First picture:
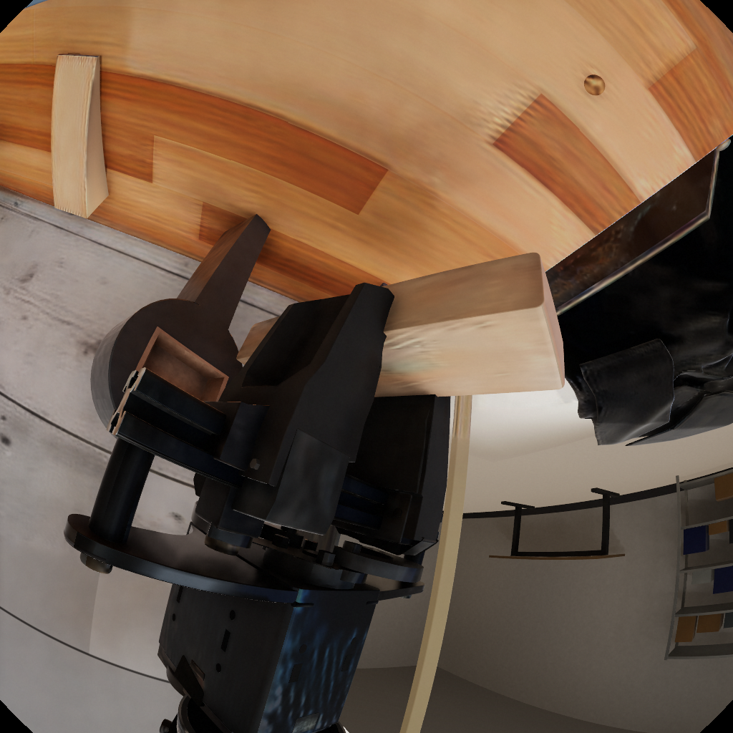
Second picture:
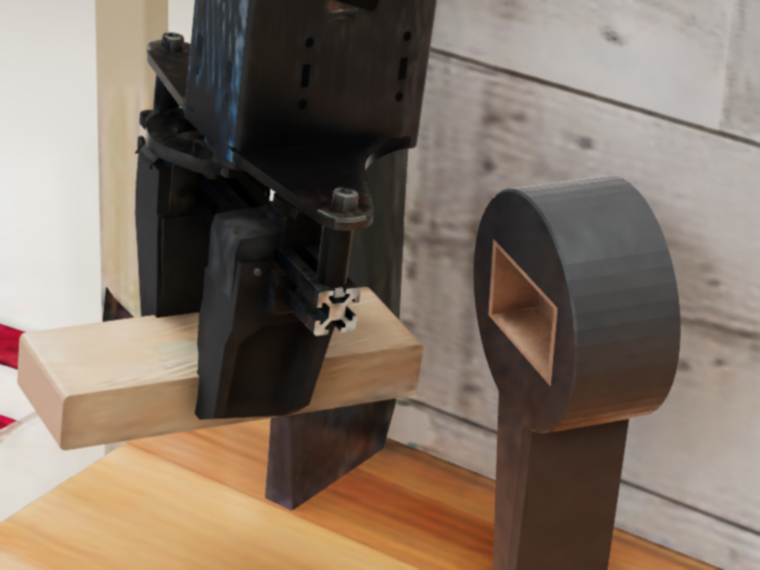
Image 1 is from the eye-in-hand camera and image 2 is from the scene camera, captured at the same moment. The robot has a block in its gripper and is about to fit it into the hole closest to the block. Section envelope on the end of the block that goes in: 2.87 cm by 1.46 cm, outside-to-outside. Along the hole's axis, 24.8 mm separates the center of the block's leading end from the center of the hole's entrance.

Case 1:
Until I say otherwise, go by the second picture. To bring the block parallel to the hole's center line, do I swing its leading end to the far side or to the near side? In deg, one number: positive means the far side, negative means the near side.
-7

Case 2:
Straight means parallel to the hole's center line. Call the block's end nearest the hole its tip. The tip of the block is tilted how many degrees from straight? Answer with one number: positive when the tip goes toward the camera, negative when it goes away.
-7°

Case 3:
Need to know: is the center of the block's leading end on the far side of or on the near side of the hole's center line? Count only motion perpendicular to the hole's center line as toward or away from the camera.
Far side

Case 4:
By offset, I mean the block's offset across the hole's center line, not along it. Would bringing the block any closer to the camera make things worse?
No

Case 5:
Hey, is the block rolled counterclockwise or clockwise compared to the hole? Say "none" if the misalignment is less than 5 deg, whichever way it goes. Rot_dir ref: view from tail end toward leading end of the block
none

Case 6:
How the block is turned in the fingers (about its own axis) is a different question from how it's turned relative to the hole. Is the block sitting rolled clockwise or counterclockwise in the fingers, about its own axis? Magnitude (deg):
Clockwise, 2 deg

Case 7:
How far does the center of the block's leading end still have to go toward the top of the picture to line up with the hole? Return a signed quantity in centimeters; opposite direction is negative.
0.2

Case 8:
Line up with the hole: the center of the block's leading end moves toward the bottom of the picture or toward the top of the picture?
Up

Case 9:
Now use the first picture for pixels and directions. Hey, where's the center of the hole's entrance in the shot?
(184, 378)

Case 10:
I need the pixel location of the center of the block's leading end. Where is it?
(273, 364)

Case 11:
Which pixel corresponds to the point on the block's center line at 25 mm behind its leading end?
(322, 356)

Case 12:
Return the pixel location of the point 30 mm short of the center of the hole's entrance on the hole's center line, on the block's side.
(232, 370)

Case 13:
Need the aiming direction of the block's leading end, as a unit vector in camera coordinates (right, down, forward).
[-0.79, 0.09, 0.61]

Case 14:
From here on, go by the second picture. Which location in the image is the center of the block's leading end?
(394, 339)

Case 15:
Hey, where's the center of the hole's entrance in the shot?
(521, 311)

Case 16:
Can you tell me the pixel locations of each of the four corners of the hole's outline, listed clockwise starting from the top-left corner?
(496, 246), (553, 308), (547, 378), (491, 314)

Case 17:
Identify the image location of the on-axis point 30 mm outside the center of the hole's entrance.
(404, 329)

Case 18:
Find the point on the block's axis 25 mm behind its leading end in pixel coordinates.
(301, 353)

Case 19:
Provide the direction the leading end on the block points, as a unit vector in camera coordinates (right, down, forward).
[0.88, -0.12, 0.45]

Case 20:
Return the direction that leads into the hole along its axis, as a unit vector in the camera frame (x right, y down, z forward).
[0.93, -0.14, 0.34]

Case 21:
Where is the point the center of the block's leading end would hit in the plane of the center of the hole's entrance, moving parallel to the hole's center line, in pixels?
(487, 325)

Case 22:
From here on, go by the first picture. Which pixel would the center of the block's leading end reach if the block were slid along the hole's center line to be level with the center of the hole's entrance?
(231, 370)

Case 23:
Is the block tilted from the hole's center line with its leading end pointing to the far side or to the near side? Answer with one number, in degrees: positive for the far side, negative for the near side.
7

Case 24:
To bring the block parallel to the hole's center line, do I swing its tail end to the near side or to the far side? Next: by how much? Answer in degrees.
Far side, 7 deg
